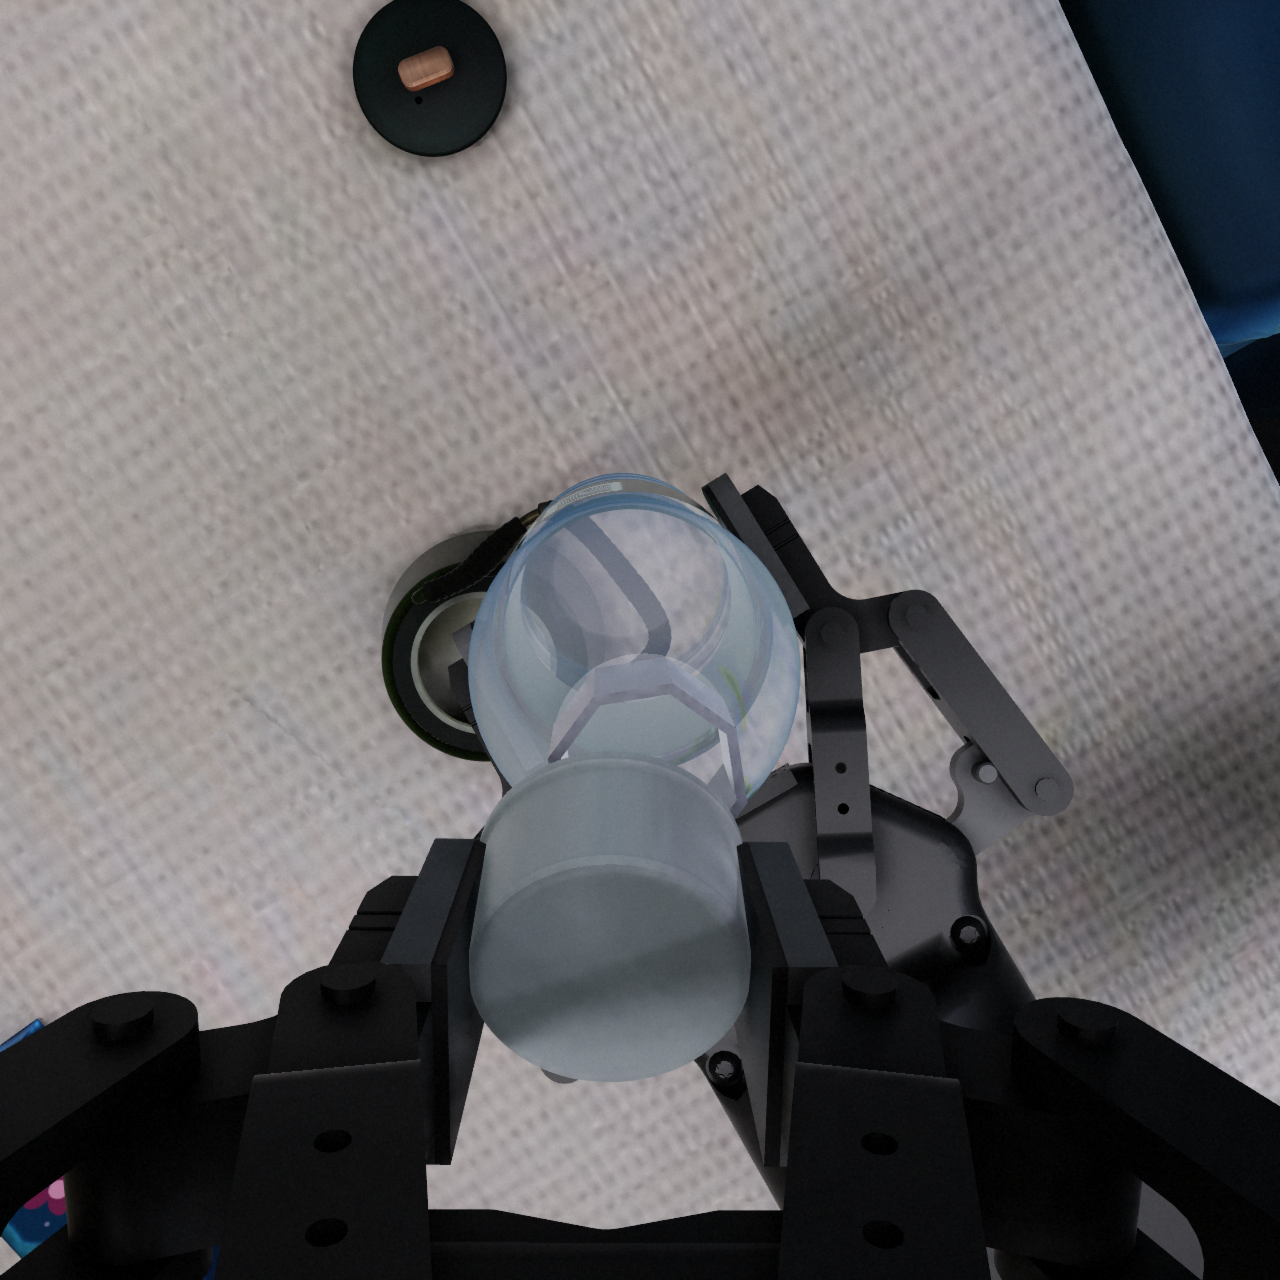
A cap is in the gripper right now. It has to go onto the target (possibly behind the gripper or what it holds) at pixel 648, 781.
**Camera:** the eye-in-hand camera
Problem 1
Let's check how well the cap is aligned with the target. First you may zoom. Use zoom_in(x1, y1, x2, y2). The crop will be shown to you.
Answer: zoom_in(310, 530, 900, 1120)
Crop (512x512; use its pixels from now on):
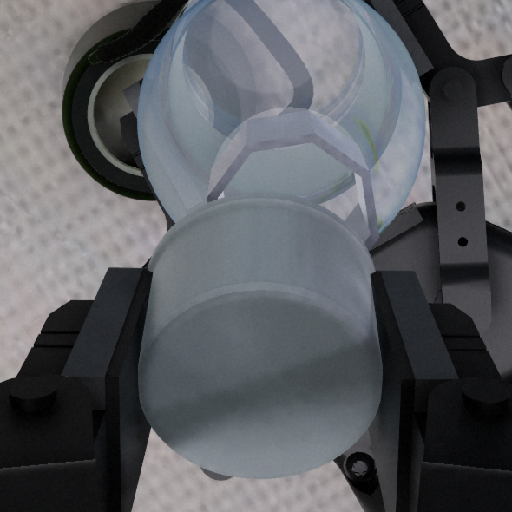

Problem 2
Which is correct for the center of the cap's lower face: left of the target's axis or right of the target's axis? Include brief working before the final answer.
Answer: Leading end at [261, 290], target at [293, 218]
Gap along the axis ≈ 7.5 mm
Pushed straight on, it lands at [261, 272]
Its miss has a component of 34.9 px left
Scale that way ≈ 6.51 px/mm
Offset = 34.9 / 6.51 = 5.4 mm
So: Left

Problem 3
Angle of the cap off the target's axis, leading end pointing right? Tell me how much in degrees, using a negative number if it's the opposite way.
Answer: 1

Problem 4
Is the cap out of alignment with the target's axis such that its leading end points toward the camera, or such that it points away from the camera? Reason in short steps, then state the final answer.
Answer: If it were straight, the cap would be seen about 22° from end-on
It's seen about 36° from end-on
Its rear end leans 36 - 22 = 14° away from the camera, so its leading end points toward the camera
So: Toward

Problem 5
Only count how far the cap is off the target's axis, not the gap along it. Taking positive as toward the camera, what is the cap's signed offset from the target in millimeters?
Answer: -8.5 mm

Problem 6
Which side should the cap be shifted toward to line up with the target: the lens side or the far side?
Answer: the lens side

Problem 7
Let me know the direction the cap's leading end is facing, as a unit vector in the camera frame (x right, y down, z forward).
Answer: [-0.01, -0.43, 0.90]

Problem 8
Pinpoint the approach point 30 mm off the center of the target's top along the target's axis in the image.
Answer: [301, 291]

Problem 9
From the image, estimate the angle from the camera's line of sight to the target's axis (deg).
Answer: 18°
